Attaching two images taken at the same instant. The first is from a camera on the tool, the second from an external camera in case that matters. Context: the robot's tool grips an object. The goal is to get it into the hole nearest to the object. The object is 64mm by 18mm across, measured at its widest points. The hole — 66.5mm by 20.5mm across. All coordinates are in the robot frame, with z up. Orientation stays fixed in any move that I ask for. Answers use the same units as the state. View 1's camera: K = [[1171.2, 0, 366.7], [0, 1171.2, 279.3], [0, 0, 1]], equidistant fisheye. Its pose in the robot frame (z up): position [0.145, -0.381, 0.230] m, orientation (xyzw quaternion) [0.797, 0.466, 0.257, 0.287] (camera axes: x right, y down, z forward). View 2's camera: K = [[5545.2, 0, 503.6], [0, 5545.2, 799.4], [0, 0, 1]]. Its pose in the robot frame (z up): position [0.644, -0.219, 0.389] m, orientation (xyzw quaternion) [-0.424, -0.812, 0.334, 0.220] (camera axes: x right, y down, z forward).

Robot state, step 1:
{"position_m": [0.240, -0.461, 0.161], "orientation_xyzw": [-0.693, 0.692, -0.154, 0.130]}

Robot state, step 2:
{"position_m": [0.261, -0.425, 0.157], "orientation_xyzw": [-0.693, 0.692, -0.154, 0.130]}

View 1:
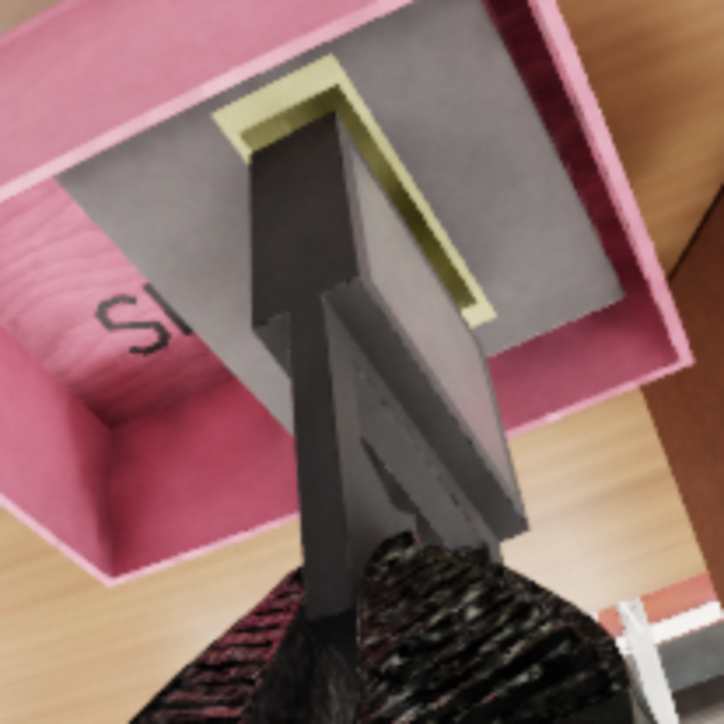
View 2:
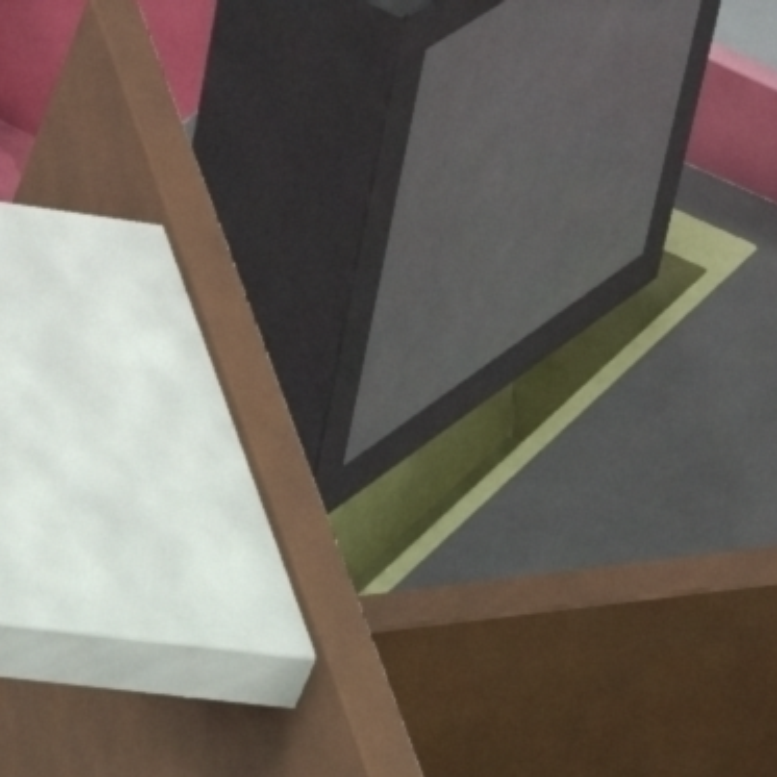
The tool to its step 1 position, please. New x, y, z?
[0.240, -0.461, 0.161]
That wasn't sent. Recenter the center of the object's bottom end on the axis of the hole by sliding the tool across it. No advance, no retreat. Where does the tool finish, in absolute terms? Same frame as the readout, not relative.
[0.258, -0.424, 0.157]
